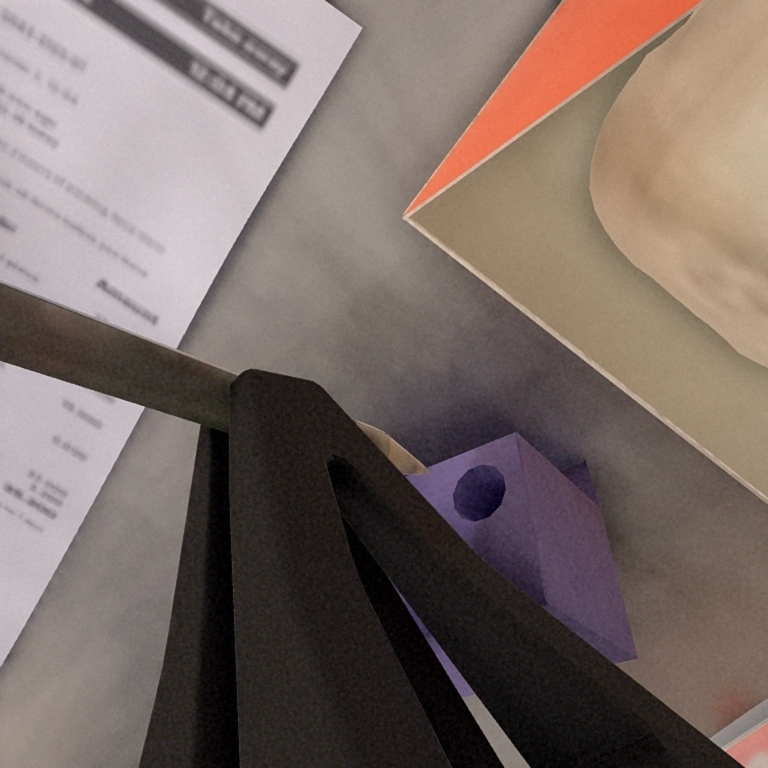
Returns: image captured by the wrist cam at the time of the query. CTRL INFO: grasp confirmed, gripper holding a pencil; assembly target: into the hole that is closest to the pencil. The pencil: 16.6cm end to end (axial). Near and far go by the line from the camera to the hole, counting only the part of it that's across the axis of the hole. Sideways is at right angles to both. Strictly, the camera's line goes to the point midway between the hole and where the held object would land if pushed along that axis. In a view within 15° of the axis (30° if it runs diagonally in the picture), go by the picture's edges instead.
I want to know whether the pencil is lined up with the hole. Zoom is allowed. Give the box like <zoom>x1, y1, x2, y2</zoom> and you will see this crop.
<zoom>360, 400, 530, 570</zoom>
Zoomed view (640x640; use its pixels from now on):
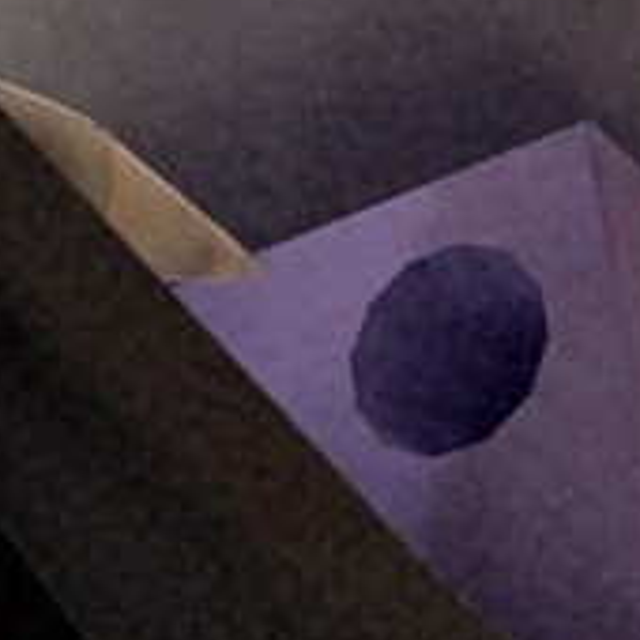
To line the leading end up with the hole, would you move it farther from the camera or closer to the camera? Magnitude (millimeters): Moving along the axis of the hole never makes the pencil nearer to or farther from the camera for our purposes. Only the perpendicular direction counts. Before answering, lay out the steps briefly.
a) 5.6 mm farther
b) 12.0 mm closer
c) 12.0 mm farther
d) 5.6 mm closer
Leading end at (277, 278), hole at (447, 348)
Gap along the axis ≈ 6.0 mm
Pushed straight in, it lands at (347, 328)
Its miss has a component of 93.2 px farther from the camera
Scale that way ≈ 16.75 px/mm
Offset = 93.2 / 16.75 = 5.6 mm
=> d
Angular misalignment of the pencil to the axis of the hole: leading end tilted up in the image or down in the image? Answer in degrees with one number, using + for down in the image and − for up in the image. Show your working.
Leading end at (277, 278)
10 mm back along its center line: (139, 229)
If it were straight, that would be at (153, 189)
The difference has a component of 40.2 px down in the image
At about 22.86 px/mm, that's 40.2 / 22.86 = 1.8 mm
Its back end leans asin(1.8 / 10) = 10° that way, so its leading end points up in the image
=> -10
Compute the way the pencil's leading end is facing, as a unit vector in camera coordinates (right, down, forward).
[0.65, 0.30, 0.69]
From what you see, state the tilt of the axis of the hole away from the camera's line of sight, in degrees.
38°
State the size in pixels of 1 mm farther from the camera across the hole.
17.3
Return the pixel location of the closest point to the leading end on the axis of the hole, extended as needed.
(378, 297)
